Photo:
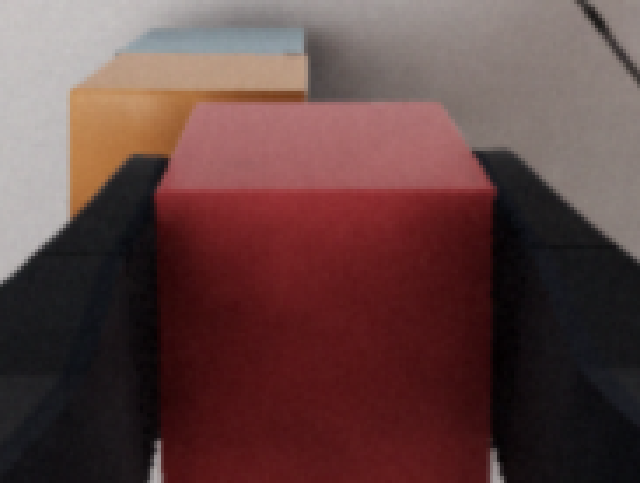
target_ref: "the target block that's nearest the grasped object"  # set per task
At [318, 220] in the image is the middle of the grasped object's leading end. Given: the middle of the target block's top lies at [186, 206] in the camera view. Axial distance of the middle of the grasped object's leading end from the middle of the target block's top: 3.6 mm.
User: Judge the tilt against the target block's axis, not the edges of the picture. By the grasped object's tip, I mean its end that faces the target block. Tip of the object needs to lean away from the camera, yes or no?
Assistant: Yes

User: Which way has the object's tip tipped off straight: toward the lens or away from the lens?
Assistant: Toward the lens, by 3°.

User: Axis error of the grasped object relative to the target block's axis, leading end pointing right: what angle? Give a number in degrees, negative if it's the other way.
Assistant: -1

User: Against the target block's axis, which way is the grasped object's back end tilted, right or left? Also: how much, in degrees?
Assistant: 1° right
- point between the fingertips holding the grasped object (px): [321, 196]
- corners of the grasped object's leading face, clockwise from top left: [195, 101], [442, 100], [437, 334], [199, 335]
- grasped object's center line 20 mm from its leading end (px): [322, 276]
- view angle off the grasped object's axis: 23°
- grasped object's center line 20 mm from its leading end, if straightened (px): [319, 270]
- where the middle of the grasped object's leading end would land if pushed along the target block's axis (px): [318, 212]
